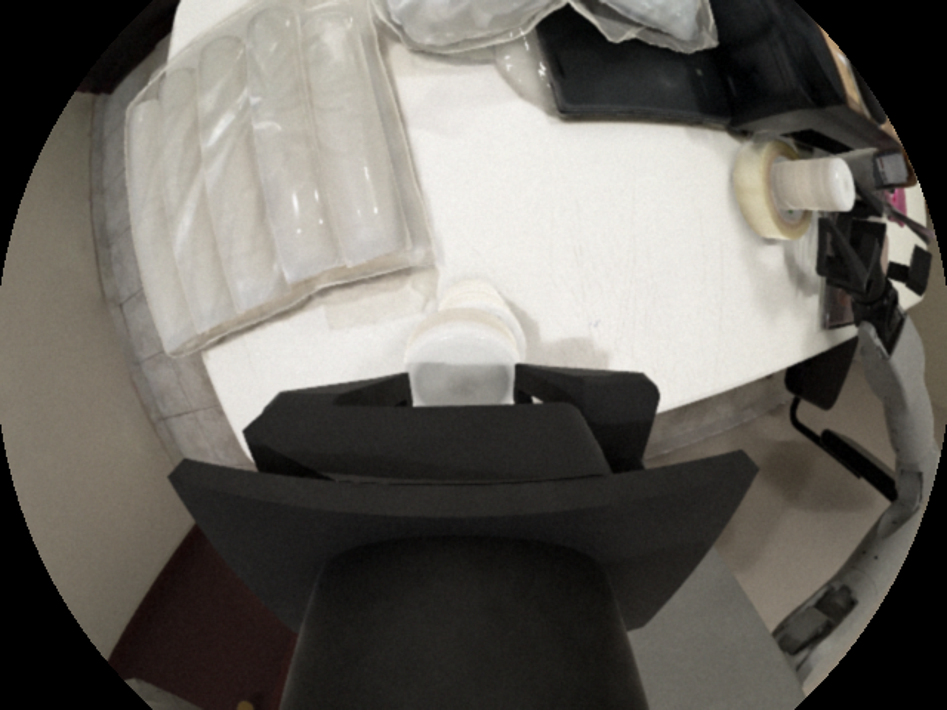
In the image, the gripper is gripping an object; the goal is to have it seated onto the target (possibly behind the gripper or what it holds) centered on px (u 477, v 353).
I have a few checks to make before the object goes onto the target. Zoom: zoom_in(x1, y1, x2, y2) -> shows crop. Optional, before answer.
zoom_in(340, 280, 580, 520)
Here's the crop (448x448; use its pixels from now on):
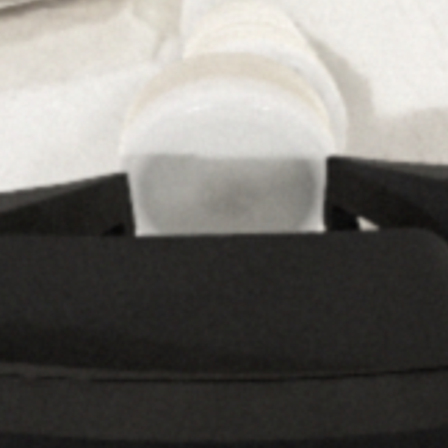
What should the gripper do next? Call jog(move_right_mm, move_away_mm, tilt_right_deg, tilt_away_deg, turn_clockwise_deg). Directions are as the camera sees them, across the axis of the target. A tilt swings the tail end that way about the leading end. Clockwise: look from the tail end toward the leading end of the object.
jog(8.0, 2.9, 1, -15, 0)
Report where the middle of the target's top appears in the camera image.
(256, 137)
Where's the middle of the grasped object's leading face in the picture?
(227, 145)
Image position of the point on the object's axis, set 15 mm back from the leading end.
(227, 180)
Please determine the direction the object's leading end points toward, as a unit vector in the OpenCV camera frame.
[-0.03, -0.56, 0.83]
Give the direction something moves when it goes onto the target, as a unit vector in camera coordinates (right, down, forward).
[-0.04, -0.32, 0.95]
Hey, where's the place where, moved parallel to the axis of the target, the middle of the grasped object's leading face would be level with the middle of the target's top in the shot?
(227, 129)
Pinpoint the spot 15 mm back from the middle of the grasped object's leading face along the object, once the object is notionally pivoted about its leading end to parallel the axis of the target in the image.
(227, 166)
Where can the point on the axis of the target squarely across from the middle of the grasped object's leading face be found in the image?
(258, 153)
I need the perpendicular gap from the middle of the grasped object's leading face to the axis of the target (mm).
8
